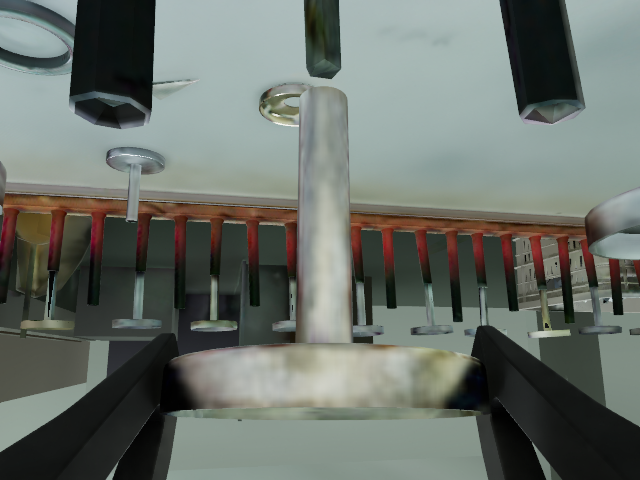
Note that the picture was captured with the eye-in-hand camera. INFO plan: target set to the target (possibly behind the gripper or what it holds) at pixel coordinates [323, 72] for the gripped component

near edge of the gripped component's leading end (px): (323, 86)
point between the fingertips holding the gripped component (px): (324, 351)
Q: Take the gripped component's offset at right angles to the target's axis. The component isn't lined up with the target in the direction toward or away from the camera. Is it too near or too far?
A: Too far
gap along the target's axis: 7.0 mm
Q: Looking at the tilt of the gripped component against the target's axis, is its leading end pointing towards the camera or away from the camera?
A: away
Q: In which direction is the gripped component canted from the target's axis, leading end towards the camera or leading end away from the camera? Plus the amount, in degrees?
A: away, 8 degrees
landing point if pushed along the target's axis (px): (323, 76)
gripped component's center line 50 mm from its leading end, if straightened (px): (324, 297)
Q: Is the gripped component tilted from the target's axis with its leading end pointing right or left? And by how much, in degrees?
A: 0 degrees
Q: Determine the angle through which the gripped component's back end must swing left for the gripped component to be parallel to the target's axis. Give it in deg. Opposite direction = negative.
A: 0
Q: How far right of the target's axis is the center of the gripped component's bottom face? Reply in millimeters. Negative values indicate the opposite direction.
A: -0.1
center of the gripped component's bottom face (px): (323, 101)
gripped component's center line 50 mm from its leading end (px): (324, 291)
